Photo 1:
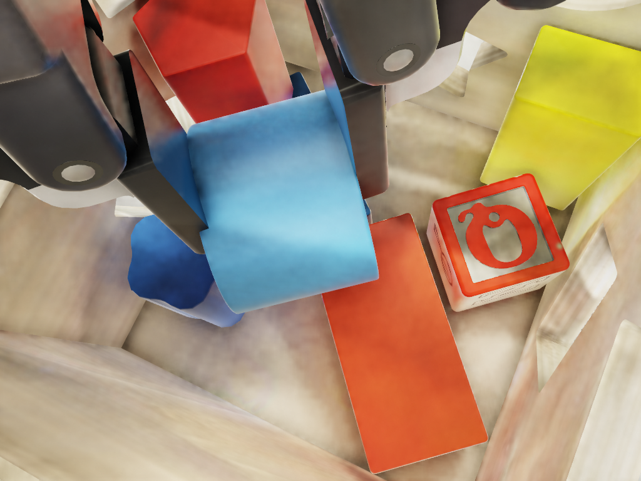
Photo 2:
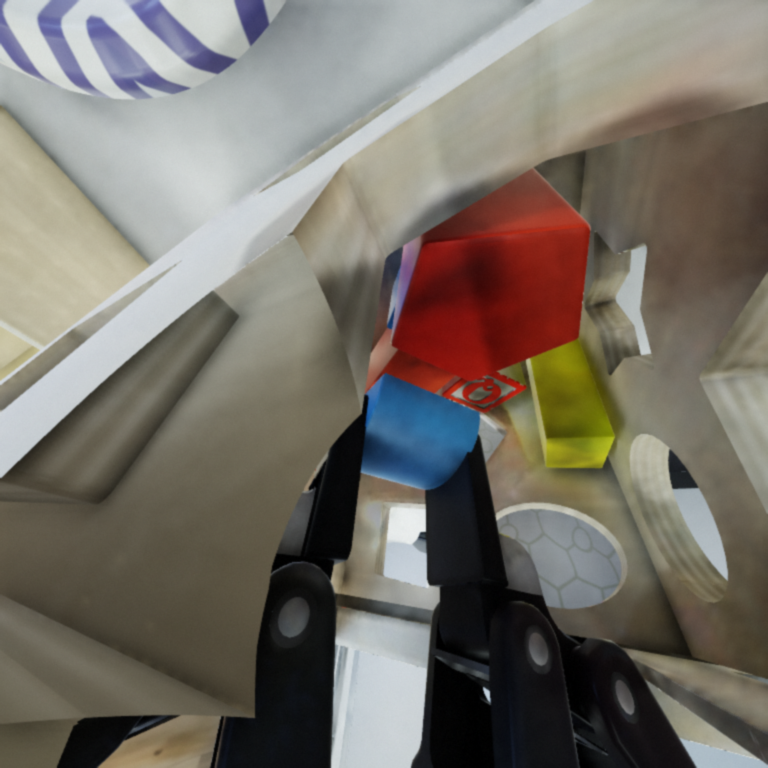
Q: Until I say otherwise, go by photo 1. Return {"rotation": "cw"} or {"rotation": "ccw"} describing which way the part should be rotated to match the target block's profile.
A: {"rotation": "ccw"}
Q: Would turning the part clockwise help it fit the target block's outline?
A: No.
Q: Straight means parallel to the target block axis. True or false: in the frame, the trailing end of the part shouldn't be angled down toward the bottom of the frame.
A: True
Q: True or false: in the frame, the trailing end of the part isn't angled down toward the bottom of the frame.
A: False
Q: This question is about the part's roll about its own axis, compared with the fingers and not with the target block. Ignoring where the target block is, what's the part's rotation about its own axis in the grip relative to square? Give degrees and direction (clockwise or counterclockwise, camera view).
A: 4° clockwise
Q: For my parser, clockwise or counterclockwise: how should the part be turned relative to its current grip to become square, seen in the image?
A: counterclockwise
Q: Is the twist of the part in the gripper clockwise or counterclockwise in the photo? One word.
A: clockwise
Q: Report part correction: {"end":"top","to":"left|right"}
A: {"end":"top","to":"left"}
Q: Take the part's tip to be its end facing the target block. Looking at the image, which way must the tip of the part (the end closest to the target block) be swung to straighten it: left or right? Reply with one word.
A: right
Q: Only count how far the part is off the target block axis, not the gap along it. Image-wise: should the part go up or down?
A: Down
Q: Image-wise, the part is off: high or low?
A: High
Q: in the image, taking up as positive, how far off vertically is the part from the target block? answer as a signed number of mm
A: +25 mm
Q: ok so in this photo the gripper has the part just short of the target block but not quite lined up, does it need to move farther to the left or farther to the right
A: farther to the right
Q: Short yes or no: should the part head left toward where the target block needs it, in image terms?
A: No
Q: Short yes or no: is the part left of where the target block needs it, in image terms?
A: Yes
